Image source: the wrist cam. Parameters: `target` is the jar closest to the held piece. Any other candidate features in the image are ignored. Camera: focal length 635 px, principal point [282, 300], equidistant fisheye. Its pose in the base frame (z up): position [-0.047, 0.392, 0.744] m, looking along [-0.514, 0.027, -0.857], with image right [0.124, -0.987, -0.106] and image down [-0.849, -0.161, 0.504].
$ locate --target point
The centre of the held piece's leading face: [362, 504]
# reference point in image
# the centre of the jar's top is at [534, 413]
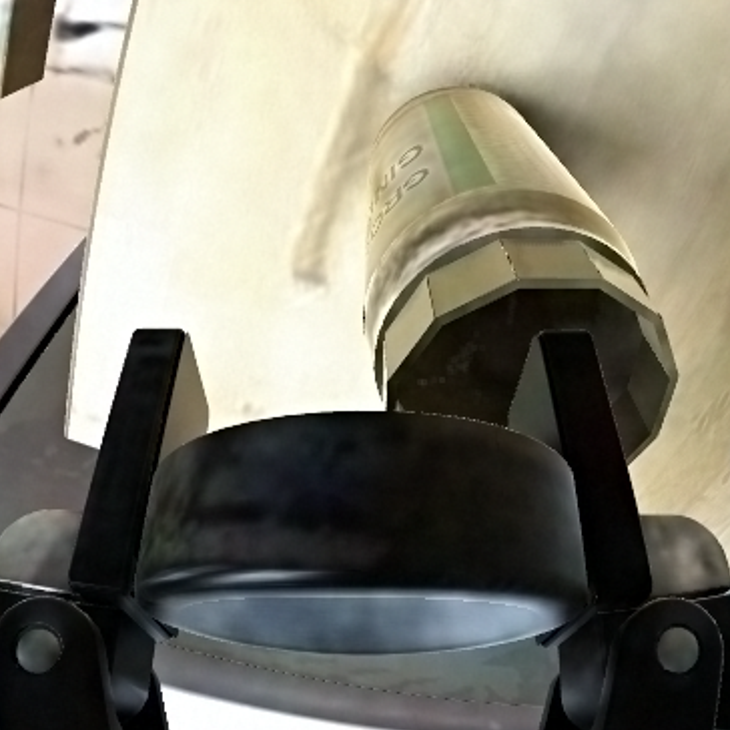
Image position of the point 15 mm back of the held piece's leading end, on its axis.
[360, 629]
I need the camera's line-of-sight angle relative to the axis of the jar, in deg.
43 deg
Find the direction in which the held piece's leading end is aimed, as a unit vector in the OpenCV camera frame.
[0.07, -0.77, 0.63]
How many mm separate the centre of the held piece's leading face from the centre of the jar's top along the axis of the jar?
15.6 mm
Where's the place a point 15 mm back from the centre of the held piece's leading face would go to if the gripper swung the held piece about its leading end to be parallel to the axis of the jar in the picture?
[360, 612]
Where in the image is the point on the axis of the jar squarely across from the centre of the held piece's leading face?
[559, 497]
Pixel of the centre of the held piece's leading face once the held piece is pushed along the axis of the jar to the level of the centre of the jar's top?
[364, 417]
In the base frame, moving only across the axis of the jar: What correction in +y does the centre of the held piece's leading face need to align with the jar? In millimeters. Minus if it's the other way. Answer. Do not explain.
-23.2
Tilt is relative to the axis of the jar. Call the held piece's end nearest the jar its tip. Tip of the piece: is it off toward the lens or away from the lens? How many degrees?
Toward the lens, 20°
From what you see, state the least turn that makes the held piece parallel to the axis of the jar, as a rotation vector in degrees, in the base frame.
[-4, 20, 0]
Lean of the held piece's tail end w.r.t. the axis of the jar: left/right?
left
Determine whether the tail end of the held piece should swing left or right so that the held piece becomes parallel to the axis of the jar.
right
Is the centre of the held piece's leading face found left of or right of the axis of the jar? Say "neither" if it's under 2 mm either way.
left
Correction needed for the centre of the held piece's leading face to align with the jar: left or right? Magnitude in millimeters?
right, 23.2 mm
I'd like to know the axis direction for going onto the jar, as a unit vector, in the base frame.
[0.00, 0.00, -1.00]
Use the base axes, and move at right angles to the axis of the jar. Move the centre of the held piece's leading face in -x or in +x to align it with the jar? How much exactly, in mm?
+x, 4.9 mm
